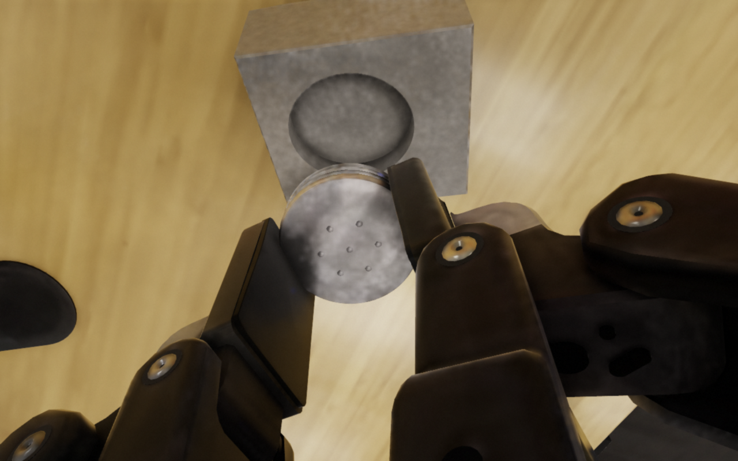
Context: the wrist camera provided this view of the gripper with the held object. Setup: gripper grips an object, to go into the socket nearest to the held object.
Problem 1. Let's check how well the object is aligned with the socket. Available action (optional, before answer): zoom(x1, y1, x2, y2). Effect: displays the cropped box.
zoom(170, 30, 470, 330)
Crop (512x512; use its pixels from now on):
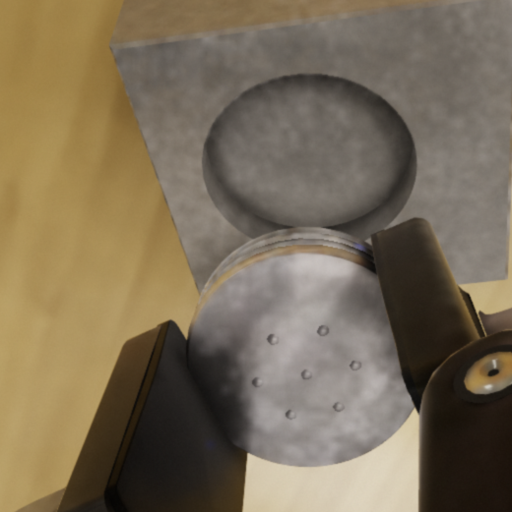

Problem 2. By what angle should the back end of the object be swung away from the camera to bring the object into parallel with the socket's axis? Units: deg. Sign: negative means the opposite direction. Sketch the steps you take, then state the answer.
If it were straight, the object would be seen about 48° from end-on
It's seen about 25° from end-on
Its back end leans 48 - 25 = 23° closer to the camera, so its leading end points farther from the camera
Answer: 23

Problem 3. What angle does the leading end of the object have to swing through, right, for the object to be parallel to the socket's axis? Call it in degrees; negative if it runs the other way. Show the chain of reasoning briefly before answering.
Leading end at (308, 337)
10 mm back along its center line: (307, 371)
If it were straight, that would be at (308, 396)
The difference has a component of 0.9 px left
At about 8.1 px/mm, that's 0.9 / 8.1 = 0.1 mm
Its back end leans asin(0.1 / 10) = 1° that way, so its leading end points right
Answer: -1

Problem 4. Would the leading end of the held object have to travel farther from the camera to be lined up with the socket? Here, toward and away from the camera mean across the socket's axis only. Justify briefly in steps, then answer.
Leading end at (308, 337), socket at (309, 172)
Gap along the axis ≈ 29.0 mm
Pushed straight in, it lands at (308, 201)
Its miss has a component of 29.4 px farther from the camera
Scale that way ≈ 5.24 px/mm
Offset = 29.4 / 5.24 = 5.6 mm
Answer: no
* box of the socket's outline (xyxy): [202, 73, 417, 253]
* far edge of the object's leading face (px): (307, 435)
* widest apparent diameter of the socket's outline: 215 px
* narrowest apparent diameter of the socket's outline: 178 px
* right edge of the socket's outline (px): (417, 173)
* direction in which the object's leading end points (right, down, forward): [-0.02, -0.42, 0.91]
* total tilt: 23 deg
